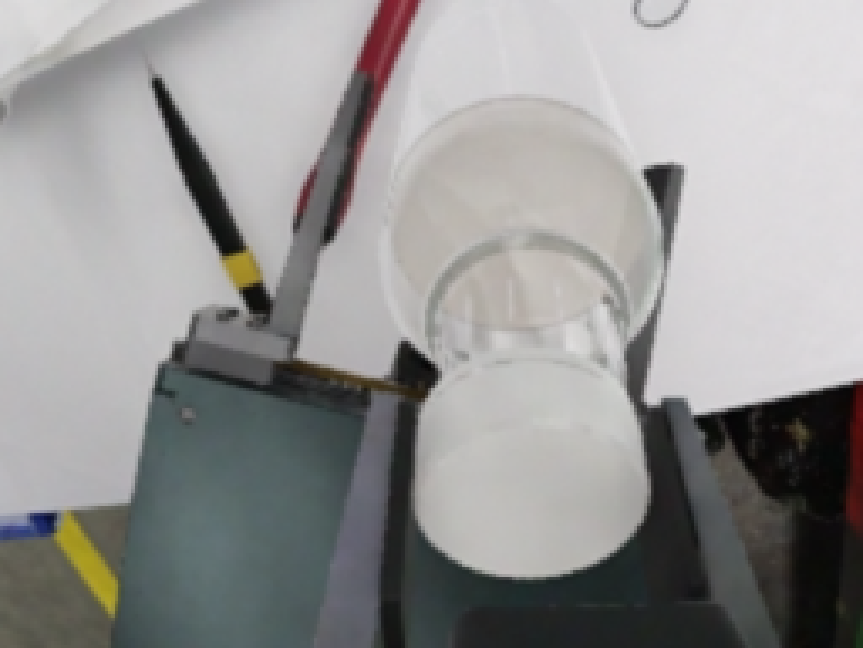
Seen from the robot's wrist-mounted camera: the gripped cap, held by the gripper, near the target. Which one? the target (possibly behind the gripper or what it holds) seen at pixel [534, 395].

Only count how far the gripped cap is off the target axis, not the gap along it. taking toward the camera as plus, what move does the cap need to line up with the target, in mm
+5.5 mm
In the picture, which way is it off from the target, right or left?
left
